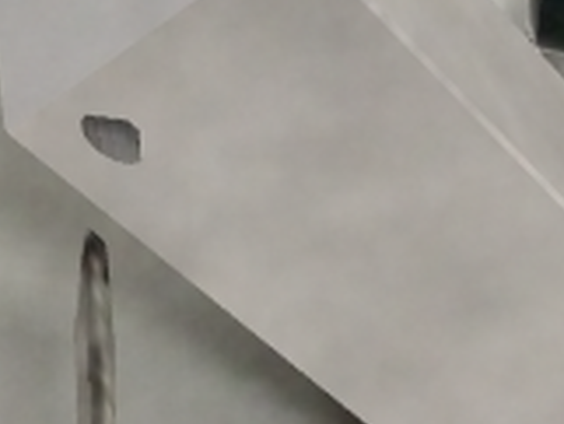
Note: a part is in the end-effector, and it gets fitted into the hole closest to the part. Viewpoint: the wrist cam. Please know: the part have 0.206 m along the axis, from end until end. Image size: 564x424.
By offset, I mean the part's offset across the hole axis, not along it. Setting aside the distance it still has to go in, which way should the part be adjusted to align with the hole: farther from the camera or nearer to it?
Nearer

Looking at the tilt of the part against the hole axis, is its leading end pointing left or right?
Right

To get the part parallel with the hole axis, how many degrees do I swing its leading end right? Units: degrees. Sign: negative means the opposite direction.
-5

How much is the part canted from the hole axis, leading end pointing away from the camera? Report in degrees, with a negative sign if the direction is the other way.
2
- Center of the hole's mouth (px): (114, 137)
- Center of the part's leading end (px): (94, 236)
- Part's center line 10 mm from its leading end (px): (95, 312)
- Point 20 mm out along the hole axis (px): (140, 298)
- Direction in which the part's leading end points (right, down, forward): [-0.04, -0.84, 0.54]
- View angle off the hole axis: 44°
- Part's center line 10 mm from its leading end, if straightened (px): (105, 313)
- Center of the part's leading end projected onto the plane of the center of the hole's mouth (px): (93, 229)
